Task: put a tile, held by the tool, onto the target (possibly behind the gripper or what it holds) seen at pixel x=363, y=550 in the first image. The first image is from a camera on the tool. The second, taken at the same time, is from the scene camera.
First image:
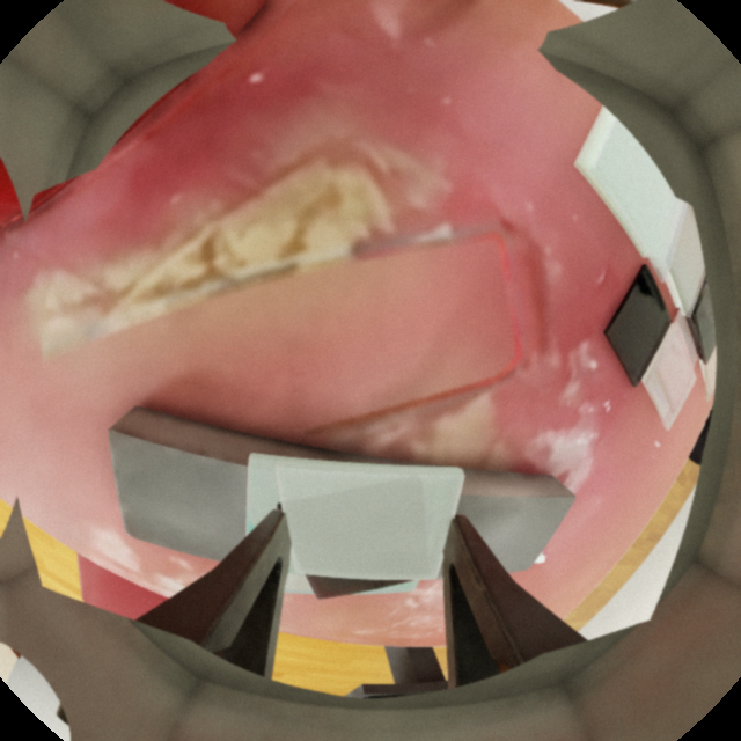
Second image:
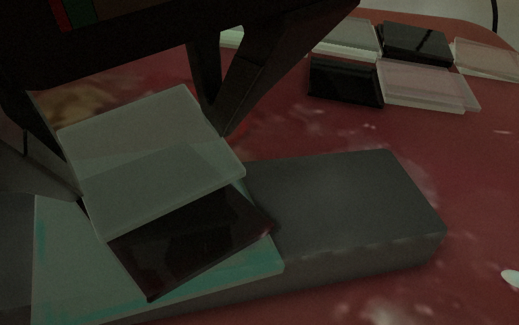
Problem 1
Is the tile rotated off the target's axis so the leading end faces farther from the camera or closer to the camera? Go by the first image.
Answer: closer
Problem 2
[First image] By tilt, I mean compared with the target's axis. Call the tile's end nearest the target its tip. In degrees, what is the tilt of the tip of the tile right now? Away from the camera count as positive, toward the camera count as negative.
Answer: -3°
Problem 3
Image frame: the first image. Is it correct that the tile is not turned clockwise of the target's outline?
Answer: No
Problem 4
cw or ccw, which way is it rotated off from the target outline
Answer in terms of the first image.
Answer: cw
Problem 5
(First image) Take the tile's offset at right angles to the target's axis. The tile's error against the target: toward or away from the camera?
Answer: Toward
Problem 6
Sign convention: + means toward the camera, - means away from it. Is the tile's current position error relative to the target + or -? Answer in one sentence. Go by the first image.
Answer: The error is +.
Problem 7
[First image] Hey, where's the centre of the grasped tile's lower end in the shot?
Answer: [367, 529]
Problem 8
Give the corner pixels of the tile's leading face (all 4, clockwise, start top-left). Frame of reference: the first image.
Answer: [277, 460], [463, 467], [435, 573], [296, 567]
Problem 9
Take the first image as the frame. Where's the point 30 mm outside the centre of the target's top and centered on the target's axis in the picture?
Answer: [379, 615]
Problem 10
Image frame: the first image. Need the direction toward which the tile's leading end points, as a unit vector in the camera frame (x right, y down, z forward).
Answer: [0.03, -0.36, 0.93]
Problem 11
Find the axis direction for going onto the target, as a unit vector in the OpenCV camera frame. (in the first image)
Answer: [-0.18, -0.27, 0.95]
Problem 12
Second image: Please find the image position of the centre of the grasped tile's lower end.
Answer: [149, 155]
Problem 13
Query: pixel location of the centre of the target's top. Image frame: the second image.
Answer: [170, 206]
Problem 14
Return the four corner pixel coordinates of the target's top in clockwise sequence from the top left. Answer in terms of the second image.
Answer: [64, 186], [184, 139], [276, 225], [148, 305]
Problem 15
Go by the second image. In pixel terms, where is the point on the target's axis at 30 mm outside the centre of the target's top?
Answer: [169, 138]
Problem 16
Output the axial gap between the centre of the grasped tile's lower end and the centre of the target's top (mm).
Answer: 8 mm
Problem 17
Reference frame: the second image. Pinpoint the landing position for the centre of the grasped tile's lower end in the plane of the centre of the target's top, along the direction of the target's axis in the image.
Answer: [150, 171]
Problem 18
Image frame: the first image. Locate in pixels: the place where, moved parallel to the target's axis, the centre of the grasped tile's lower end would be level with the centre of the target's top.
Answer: [363, 513]
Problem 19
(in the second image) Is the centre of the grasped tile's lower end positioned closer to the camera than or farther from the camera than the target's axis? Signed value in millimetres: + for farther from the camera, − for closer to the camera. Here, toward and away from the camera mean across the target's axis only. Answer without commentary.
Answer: 18
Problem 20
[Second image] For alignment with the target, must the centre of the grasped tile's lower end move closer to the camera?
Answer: yes
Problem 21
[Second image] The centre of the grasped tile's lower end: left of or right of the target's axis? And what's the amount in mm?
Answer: left, 7 mm
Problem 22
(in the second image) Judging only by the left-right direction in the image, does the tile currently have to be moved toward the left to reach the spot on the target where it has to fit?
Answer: No
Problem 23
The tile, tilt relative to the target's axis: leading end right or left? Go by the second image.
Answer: right
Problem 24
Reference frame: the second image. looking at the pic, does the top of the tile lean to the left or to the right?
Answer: left
